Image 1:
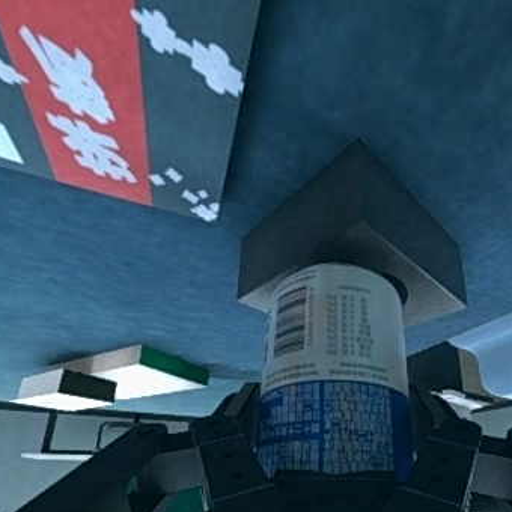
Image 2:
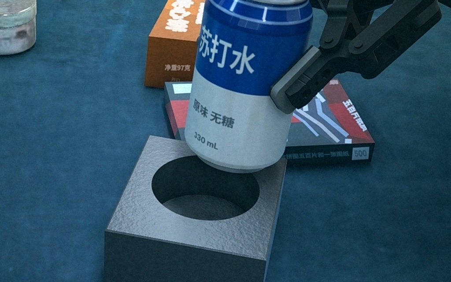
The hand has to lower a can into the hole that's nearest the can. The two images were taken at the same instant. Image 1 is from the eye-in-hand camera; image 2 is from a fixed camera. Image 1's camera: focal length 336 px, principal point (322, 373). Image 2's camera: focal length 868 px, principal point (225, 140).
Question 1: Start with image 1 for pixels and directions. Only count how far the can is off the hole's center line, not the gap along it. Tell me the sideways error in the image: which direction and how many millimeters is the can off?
Left, 8 mm

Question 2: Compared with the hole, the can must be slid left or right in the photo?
Right

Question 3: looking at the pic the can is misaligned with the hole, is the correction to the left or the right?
to the right

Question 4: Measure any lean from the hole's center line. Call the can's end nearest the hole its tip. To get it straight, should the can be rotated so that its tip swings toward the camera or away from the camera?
Toward the camera

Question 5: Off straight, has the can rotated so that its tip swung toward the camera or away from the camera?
Away from the camera

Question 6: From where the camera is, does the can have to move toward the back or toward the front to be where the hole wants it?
back
